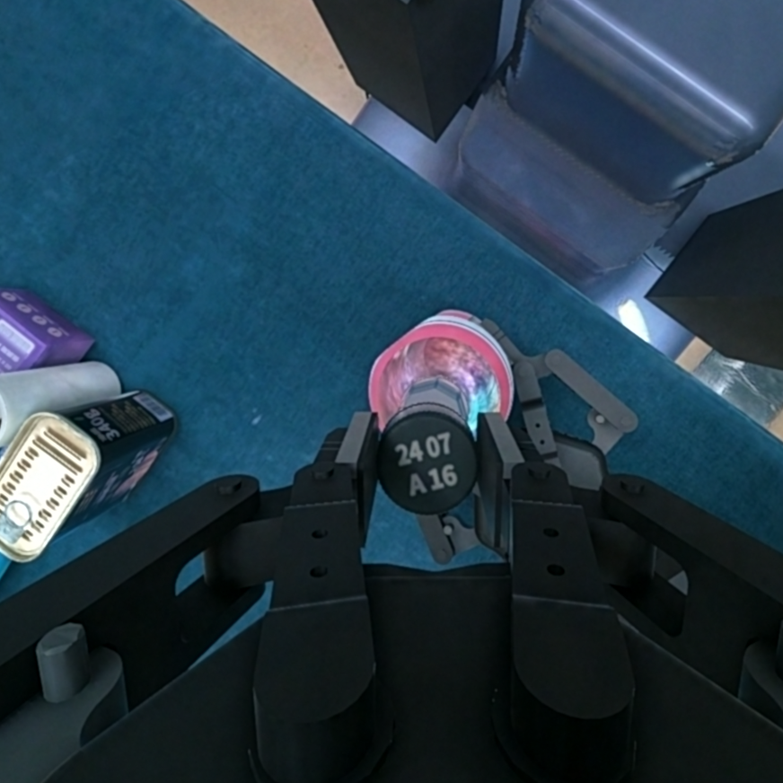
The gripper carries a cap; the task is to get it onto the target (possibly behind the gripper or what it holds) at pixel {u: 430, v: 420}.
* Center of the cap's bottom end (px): [427, 449]
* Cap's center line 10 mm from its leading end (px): [427, 457]
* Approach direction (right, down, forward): [0.07, -0.06, 1.00]
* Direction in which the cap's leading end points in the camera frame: [-0.02, 0.01, 1.00]
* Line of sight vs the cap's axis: 12.9°
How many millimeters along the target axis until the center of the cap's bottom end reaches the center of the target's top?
Hard to tell when looking along the axis: probably 9 to 28 mm. A side view would settle it.
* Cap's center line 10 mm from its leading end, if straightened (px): [424, 459]
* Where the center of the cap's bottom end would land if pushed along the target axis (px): [430, 436]
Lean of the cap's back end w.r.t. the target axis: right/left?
Right
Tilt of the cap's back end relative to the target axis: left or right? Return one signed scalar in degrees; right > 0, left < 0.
4.1
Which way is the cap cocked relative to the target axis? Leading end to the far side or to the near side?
Far side
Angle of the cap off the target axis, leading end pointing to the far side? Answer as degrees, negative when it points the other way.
5.6
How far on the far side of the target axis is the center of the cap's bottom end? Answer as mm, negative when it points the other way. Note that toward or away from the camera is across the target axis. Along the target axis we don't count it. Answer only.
5.3
